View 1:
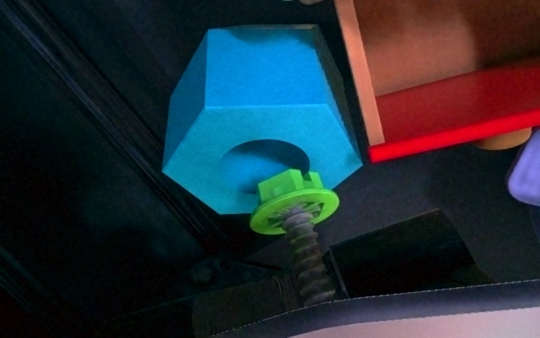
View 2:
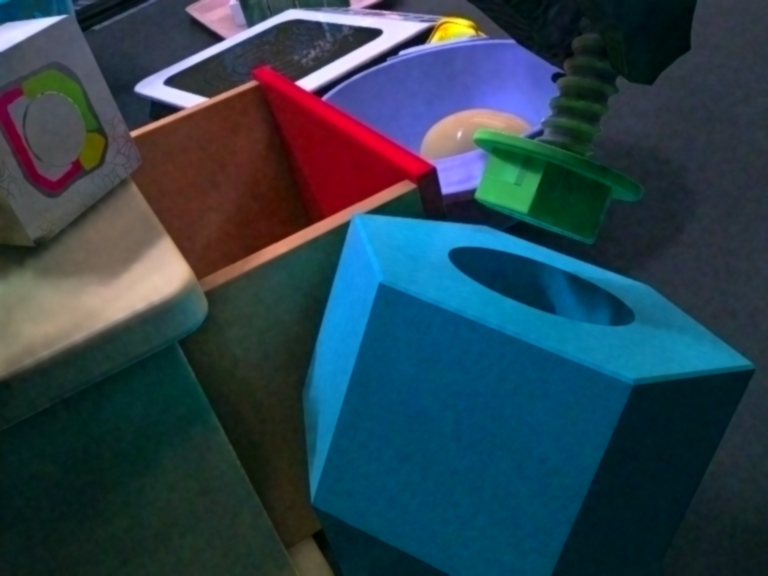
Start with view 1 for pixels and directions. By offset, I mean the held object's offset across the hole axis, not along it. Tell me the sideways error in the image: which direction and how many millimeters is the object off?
Right, 8.1 mm
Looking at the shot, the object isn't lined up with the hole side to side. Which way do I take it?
Left
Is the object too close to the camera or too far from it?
Too close
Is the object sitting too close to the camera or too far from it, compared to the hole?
Too close
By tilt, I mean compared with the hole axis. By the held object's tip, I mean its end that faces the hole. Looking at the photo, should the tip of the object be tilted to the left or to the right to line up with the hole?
To the right.
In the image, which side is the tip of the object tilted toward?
Left
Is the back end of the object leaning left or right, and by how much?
Right, 10°
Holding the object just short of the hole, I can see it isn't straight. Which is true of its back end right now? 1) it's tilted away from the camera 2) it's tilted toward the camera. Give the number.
1
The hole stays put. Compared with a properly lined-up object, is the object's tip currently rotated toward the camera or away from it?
The tip is rotated 7° toward the camera.
